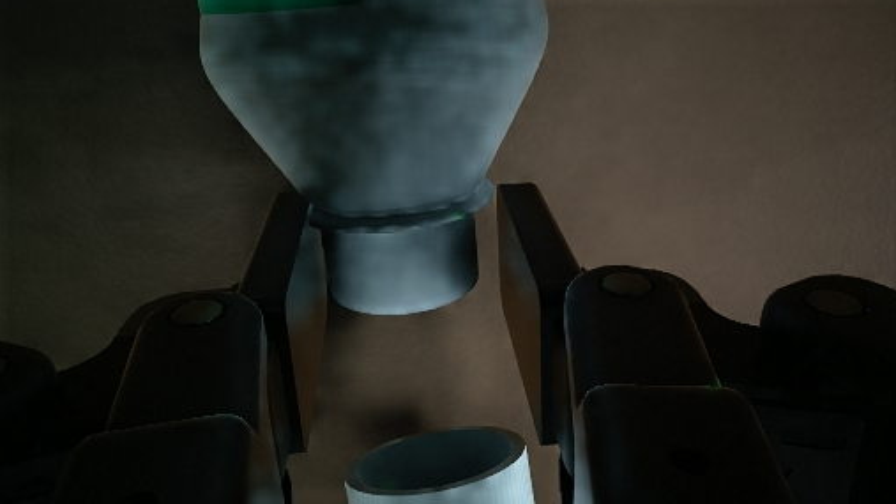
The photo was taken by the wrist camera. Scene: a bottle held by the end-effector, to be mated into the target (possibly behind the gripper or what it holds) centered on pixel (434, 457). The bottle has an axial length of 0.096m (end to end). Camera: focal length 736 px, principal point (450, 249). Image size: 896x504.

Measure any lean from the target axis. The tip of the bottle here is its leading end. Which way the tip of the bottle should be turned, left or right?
It should be turned to the right.

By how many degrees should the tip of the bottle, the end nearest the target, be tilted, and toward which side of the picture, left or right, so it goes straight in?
3° to the right

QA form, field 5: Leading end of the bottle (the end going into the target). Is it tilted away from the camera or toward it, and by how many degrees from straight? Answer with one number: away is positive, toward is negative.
18°

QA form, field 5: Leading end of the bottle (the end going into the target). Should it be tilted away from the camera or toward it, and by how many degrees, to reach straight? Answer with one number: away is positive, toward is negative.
-18°

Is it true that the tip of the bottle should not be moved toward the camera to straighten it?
No
